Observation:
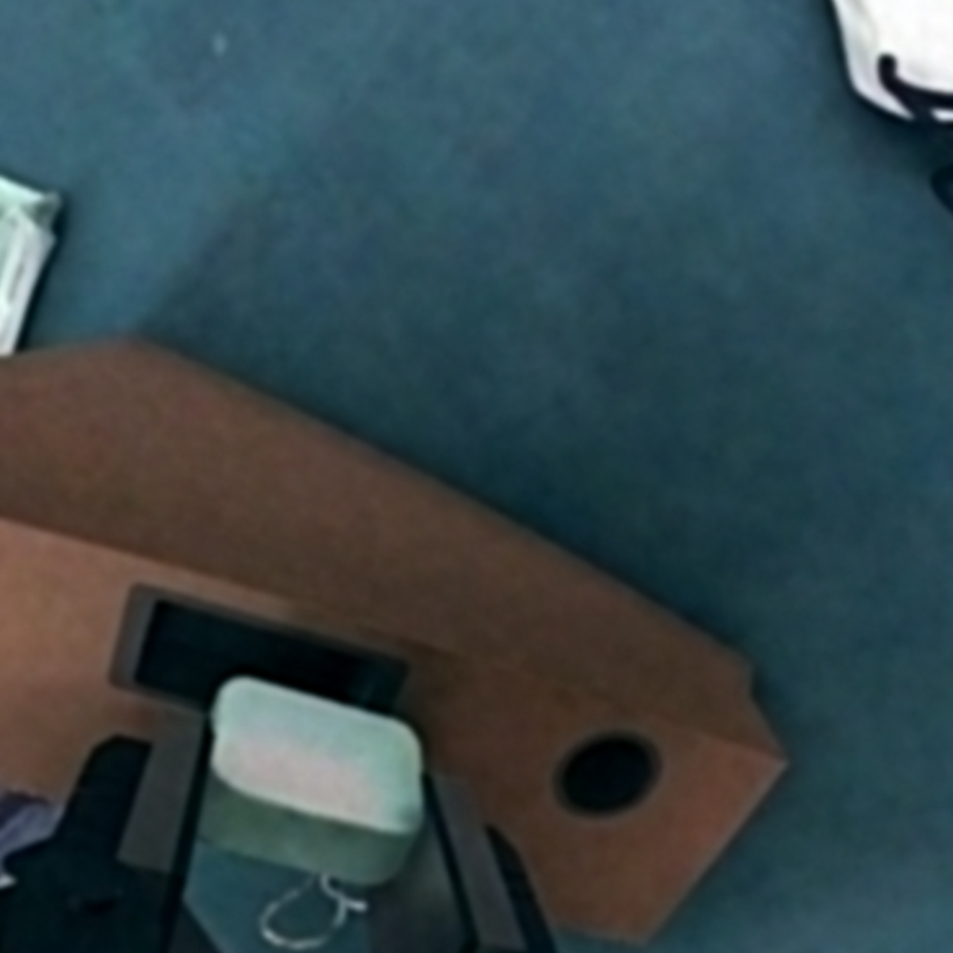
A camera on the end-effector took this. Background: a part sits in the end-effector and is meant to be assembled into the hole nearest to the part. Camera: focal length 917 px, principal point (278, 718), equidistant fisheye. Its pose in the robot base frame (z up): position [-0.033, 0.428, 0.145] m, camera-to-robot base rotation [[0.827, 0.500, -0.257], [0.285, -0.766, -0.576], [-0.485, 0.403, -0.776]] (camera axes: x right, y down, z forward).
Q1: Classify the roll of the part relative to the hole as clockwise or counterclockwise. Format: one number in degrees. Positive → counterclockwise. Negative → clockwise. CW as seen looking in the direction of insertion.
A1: 1

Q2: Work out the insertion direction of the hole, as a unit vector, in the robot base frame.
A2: [-0.46, 0.00, -0.89]

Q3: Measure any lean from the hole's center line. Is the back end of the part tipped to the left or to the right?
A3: left

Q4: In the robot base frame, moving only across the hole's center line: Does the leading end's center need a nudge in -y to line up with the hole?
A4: no

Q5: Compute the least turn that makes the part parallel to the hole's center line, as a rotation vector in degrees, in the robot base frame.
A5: [1, 2, 0]

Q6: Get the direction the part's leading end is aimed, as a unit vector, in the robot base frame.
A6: [-0.44, -0.01, -0.90]

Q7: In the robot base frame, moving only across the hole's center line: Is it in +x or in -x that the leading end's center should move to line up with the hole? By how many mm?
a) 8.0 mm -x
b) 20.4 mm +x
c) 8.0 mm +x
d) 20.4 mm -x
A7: a

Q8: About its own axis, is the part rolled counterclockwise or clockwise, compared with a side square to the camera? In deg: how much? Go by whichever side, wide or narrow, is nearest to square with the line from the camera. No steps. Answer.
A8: 14° clockwise

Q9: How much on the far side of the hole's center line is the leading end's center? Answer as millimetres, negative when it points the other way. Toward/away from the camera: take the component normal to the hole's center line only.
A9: 5.7
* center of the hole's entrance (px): (256, 673)
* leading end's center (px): (312, 728)
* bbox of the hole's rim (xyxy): [131, 596, 384, 743]
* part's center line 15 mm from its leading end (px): (307, 801)
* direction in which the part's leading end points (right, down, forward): [0.07, -0.57, 0.82]
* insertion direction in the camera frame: [0.05, -0.59, 0.81]
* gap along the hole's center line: 3.6 mm
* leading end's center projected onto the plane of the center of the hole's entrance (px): (313, 712)
